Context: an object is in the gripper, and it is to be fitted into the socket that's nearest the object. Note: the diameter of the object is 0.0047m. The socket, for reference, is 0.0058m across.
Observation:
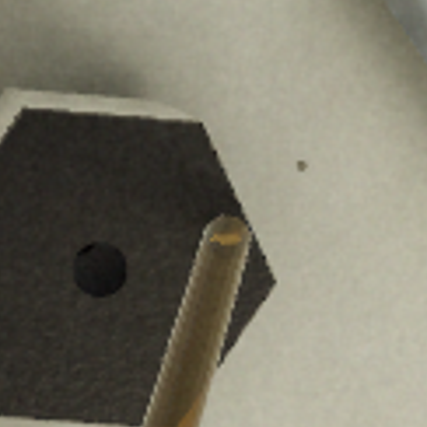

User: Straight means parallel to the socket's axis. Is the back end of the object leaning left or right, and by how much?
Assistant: Left, 15°
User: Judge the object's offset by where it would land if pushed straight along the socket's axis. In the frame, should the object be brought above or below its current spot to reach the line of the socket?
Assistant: Below
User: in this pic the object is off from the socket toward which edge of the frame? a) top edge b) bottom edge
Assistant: a
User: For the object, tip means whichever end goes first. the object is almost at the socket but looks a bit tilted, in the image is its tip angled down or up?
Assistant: its tip is angled up.
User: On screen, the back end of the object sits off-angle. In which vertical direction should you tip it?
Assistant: Up
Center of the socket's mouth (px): (99, 269)
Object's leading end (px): (228, 233)
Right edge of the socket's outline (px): (127, 269)
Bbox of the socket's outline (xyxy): [72, 242, 127, 297]
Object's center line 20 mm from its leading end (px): (202, 321)
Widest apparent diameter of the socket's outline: 56 px
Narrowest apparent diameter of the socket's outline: 54 px
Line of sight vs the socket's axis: 9°
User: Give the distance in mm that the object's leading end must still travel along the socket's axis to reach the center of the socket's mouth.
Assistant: Can't tell exactly when looking along the axis: probably 0 to 17 mm. A side view would help.
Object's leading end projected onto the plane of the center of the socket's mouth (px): (223, 229)
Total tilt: 24°
